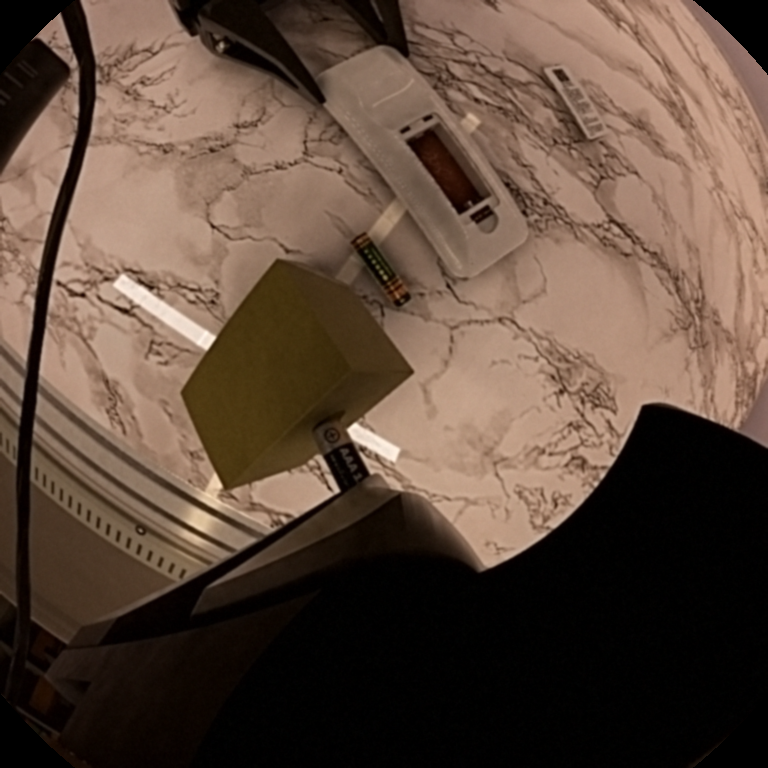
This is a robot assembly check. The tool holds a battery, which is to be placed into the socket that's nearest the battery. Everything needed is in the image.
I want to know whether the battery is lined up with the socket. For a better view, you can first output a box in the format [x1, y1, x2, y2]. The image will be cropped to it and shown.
[250, 370, 390, 510]
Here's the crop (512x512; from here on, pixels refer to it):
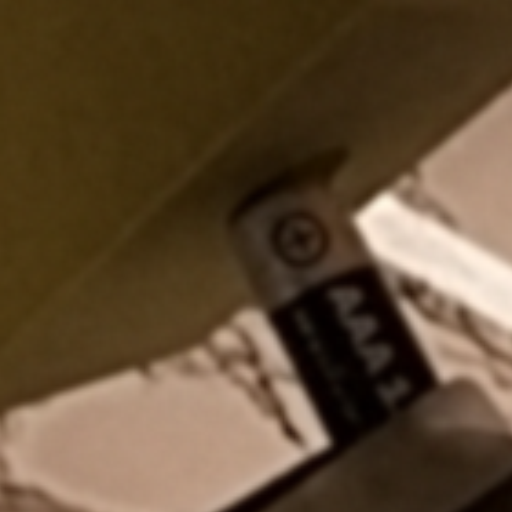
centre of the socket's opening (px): (288, 189)
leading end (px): (276, 198)
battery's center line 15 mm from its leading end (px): (357, 358)
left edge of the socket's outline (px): (227, 228)
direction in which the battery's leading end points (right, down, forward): [-0.48, -0.82, 0.32]
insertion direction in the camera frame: [-0.56, -0.79, 0.24]
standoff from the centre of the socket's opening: 2.4 mm
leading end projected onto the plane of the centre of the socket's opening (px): (261, 175)
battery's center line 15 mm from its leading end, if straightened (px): (374, 350)
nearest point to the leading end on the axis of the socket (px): (302, 211)

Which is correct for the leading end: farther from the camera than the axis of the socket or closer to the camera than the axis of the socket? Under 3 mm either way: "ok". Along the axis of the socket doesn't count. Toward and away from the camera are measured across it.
closer

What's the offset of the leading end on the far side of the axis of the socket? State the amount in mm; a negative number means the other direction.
-9.3

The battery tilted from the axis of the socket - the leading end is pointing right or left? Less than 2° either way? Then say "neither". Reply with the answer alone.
right

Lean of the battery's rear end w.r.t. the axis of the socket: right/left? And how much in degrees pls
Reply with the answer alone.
left, 6°
